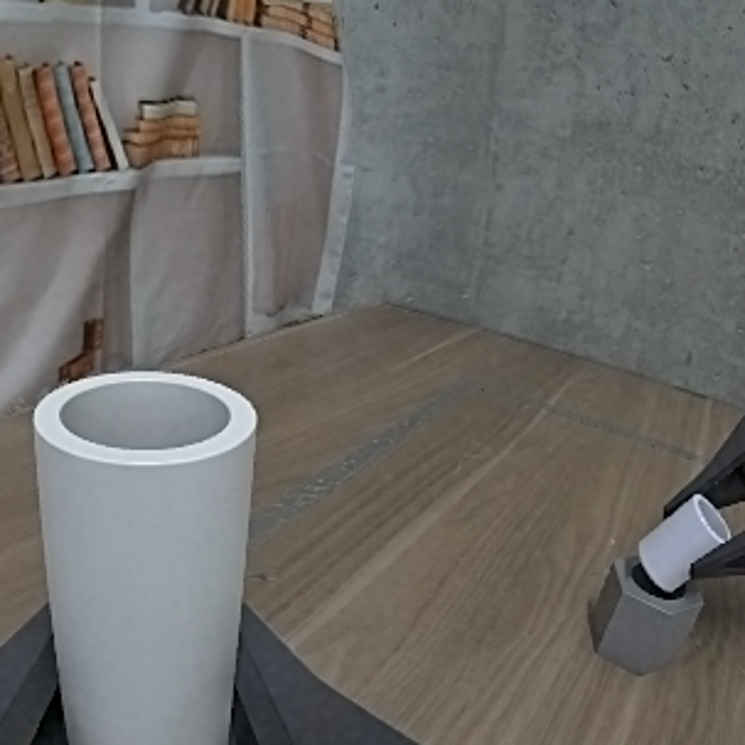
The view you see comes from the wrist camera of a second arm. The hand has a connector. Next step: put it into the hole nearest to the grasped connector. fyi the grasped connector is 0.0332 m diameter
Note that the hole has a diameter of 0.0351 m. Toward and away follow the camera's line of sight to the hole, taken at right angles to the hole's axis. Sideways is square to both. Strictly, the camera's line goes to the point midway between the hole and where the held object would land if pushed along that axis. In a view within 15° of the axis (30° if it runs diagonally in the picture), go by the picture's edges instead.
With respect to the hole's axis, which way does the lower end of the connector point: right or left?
left

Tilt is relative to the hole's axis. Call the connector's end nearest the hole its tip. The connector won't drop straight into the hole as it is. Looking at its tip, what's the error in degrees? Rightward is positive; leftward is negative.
-29°

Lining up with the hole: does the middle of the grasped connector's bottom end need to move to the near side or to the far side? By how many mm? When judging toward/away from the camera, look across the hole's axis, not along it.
Hard to tell from this view: probably between 2 mm to the near side and 10 mm to the far side. A closer look or another angle would help.
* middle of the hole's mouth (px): (658, 580)
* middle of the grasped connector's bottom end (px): (655, 566)
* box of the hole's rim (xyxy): [630, 562, 686, 600]
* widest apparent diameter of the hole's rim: 59 px
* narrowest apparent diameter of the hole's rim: 31 px
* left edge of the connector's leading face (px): (637, 544)
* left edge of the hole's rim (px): (631, 569)
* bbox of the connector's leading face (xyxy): [636, 541, 673, 592]
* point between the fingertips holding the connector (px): (676, 543)
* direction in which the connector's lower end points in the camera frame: [-0.41, 0.66, 0.63]
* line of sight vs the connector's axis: 68 deg
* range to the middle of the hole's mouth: 40.6 cm
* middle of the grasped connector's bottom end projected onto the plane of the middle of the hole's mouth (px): (648, 583)
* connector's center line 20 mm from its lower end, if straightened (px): (668, 535)
